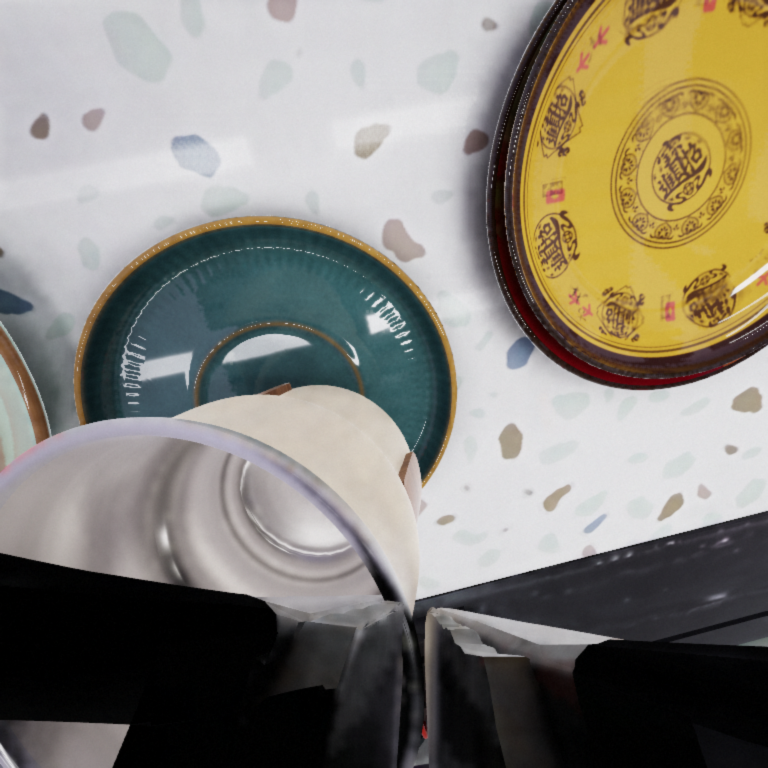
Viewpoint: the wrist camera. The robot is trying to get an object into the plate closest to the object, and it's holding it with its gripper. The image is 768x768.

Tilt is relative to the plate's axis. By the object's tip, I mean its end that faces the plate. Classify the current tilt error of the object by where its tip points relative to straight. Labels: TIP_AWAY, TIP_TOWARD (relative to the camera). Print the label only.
TIP_AWAY

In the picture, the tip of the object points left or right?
right

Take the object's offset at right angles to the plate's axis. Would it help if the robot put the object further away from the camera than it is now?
No

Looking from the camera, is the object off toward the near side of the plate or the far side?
Far side

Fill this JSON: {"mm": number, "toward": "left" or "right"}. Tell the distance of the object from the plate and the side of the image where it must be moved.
{"mm": 18, "toward": "left"}
